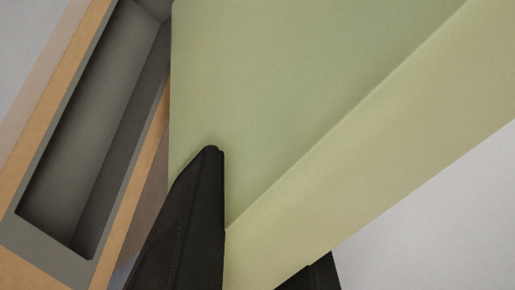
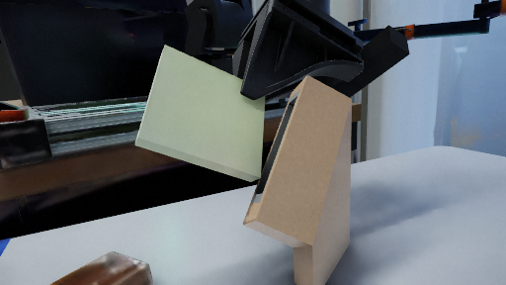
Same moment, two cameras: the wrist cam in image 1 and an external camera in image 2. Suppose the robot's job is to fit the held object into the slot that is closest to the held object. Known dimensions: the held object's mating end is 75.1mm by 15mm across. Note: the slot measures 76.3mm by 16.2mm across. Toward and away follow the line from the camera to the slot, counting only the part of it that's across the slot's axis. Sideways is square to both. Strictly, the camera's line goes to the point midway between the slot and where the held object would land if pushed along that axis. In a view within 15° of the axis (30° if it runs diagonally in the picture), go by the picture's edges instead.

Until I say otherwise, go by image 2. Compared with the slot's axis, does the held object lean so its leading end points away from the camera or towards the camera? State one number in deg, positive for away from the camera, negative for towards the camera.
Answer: +13.2
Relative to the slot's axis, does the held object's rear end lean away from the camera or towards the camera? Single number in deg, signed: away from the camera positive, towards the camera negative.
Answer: -13.2
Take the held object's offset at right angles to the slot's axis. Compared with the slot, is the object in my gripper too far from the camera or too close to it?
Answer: It's too far from the camera.
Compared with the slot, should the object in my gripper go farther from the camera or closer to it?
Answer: It should go closer to the camera.
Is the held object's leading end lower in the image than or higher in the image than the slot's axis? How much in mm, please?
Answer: 0 mm
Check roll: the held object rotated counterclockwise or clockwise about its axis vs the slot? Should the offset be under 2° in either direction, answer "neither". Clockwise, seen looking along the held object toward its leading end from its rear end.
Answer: Counterclockwise
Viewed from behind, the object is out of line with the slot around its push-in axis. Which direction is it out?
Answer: Counterclockwise
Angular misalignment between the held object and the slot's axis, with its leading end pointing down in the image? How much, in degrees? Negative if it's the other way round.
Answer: -7.5
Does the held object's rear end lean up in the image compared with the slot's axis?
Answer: No
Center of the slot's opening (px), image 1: [122, 81]
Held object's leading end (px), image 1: [200, 133]
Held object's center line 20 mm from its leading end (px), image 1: [254, 70]
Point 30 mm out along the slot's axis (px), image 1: [202, 13]
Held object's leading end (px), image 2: [258, 133]
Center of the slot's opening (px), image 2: [277, 143]
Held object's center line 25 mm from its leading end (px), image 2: [226, 122]
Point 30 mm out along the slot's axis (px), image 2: [236, 123]
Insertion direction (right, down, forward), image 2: [0.89, 0.44, 0.15]
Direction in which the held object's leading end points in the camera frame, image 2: [0.89, 0.28, 0.36]
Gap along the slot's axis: 11 mm
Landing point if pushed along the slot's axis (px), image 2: [272, 140]
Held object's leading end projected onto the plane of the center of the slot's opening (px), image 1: [171, 150]
